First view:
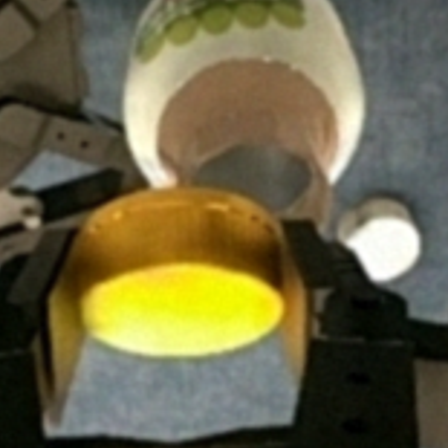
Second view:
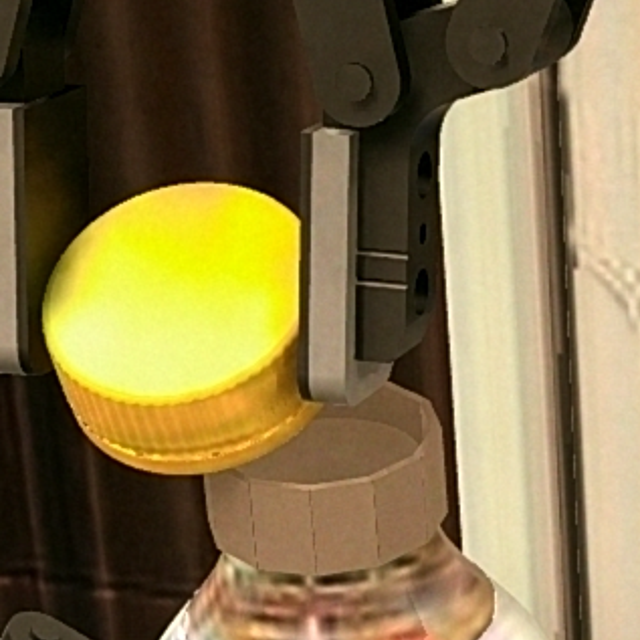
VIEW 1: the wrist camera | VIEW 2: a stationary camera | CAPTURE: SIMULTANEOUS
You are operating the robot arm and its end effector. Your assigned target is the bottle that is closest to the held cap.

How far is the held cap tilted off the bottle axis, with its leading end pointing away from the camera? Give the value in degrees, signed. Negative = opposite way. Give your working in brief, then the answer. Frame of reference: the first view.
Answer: If it were straight, the held cap would be seen about 34° from end-on
It's seen about 60° from end-on
Its rear end leans 60 - 34 = 26° further from the camera, so its leading end points nearer to the camera
So: -26

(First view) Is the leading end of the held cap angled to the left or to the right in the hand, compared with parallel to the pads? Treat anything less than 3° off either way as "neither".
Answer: neither

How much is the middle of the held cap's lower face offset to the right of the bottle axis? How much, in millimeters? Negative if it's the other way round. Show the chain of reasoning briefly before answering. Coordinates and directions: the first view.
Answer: Leading end at (180, 239), bottle at (254, 207)
Gap along the axis ≈ 9.7 mm
Pushed straight on, it lands at (181, 213)
Its miss has a component of 73.6 px to the left
Scale that way ≈ 4.74 px/mm
Offset = 73.6 / 4.74 = 15.5 mm
So: -15.5

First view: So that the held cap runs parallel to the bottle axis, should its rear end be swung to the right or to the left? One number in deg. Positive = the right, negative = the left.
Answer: +1

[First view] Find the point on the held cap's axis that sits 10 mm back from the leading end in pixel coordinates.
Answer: (181, 284)

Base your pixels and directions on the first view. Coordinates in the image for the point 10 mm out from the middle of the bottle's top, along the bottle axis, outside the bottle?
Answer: (258, 234)

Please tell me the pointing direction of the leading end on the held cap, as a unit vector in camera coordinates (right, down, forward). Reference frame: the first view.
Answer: [-0.05, -0.80, 0.60]

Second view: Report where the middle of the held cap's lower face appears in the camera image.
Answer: (207, 363)

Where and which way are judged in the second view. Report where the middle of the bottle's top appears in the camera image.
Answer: (320, 431)

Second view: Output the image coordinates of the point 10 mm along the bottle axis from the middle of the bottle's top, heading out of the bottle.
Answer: (315, 367)

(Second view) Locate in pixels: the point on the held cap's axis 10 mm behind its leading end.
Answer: (190, 318)

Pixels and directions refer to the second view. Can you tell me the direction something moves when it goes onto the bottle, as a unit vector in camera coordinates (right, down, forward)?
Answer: [0.04, 0.88, 0.48]

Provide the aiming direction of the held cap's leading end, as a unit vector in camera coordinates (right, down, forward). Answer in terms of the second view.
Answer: [0.14, 0.59, 0.79]

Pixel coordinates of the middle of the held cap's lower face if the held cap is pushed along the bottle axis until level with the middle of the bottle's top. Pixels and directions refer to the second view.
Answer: (213, 424)

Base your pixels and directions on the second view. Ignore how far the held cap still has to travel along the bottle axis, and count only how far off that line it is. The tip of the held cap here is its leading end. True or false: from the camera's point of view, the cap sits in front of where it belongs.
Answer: False

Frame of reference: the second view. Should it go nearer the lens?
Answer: Yes

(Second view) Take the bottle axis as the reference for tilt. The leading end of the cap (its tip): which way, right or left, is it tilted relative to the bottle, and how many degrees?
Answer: Right, 9°

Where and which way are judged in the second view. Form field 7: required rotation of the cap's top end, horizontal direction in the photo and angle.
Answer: Right, 9°
